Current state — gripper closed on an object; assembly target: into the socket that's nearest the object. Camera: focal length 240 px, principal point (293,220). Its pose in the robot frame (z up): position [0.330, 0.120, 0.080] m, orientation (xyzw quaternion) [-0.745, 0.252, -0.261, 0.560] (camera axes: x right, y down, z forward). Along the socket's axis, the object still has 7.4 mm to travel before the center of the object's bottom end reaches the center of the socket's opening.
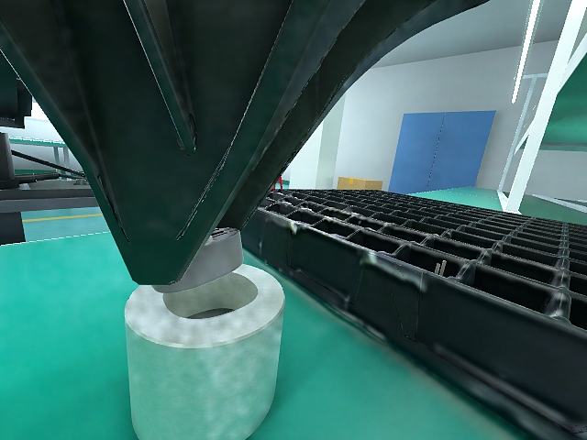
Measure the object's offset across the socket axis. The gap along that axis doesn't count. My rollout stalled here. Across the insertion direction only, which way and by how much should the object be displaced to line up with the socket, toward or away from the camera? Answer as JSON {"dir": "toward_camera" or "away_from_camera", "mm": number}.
{"dir": "away_from_camera", "mm": 1.0}
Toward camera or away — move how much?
1.0 mm away from the camera.
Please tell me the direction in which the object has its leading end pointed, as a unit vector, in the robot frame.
[0.17, -0.21, -0.96]
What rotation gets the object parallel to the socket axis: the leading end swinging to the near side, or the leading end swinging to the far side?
far side
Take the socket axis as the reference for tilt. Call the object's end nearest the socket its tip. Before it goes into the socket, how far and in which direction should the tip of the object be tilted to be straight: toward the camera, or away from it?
8° away from the camera
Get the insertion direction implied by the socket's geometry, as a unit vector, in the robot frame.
[0.00, 0.00, -1.00]
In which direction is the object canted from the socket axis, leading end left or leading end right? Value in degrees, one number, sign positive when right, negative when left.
+14
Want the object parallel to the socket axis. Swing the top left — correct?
no
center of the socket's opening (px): (213,291)
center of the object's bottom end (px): (200,272)
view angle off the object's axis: 72 deg
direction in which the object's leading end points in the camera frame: [0.17, 0.97, 0.19]
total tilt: 16 deg
